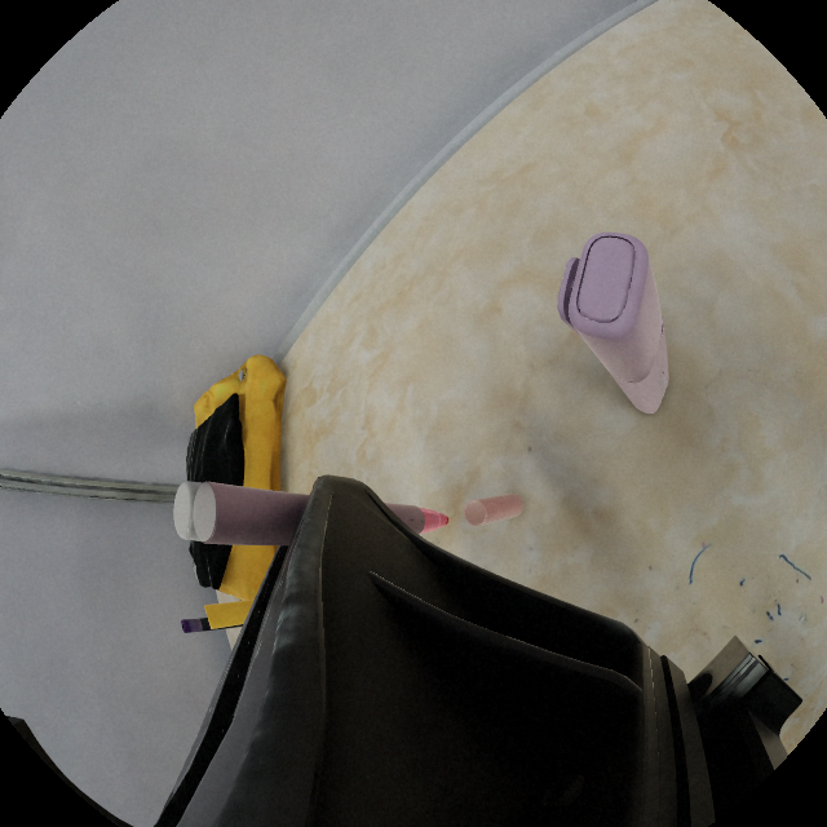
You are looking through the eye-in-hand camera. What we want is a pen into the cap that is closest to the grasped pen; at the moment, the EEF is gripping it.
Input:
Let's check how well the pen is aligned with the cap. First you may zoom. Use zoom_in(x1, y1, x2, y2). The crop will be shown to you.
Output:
zoom_in(360, 450, 500, 590)
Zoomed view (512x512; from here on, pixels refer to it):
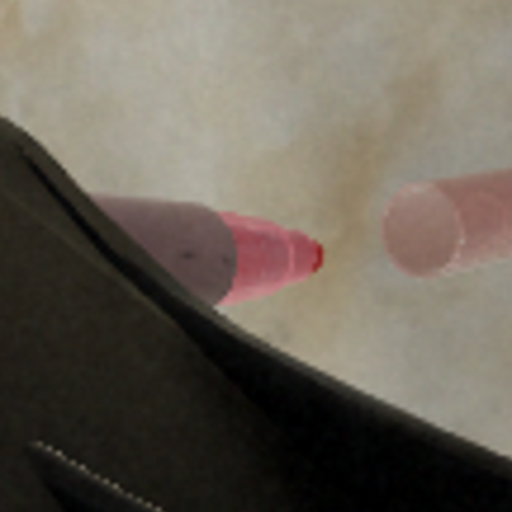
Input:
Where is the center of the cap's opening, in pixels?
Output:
(420, 231)
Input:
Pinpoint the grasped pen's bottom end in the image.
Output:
(315, 256)
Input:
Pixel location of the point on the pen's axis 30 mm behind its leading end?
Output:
(165, 260)
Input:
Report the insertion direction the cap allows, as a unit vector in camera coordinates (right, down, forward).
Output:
[0.67, 0.12, 0.73]
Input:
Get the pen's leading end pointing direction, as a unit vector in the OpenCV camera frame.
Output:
[0.54, 0.24, 0.81]
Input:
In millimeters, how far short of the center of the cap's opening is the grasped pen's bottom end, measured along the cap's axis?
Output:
23.0 mm
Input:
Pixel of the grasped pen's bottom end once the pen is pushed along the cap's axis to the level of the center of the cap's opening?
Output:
(425, 234)
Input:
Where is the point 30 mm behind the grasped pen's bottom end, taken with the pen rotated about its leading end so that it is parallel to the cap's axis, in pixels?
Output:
(123, 289)
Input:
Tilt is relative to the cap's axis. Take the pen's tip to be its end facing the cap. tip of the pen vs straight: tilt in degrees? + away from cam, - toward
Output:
+10.5°
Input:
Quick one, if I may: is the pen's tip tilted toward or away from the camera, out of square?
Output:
Away
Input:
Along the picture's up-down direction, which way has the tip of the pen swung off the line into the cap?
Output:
Downward
